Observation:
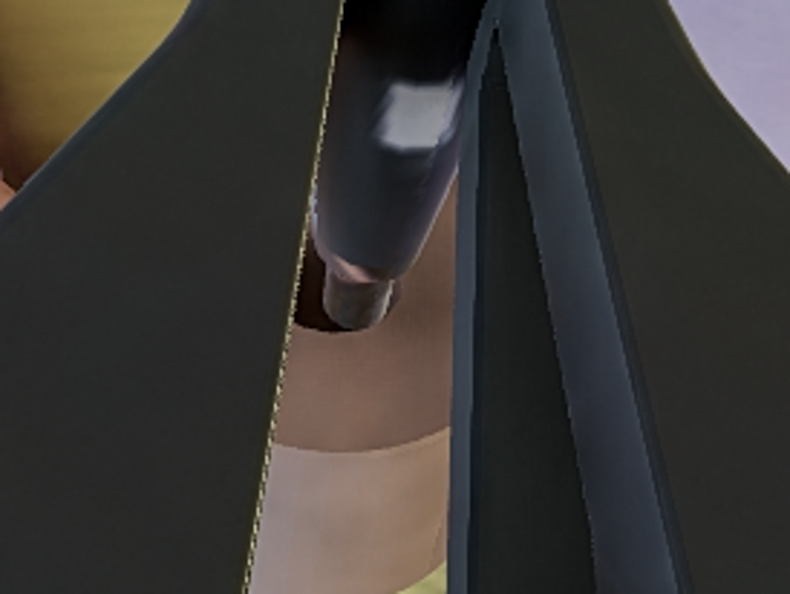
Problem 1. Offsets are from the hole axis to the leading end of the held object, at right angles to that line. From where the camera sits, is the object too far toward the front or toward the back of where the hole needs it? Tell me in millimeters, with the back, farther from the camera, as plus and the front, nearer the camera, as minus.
-6 mm
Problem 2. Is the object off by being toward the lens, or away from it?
Toward the lens, 6 mm.
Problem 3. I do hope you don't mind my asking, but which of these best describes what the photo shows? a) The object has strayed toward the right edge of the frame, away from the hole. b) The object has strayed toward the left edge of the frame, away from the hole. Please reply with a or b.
a
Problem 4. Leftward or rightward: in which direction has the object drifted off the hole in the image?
Rightward
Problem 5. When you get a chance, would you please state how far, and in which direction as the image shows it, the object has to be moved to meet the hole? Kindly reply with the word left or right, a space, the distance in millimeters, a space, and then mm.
left 3 mm
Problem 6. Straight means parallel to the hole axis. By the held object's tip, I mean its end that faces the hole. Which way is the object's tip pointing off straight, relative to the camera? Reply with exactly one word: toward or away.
away
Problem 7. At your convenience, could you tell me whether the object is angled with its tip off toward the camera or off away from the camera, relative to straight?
Away
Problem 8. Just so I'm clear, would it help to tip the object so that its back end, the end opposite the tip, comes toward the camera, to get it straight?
No
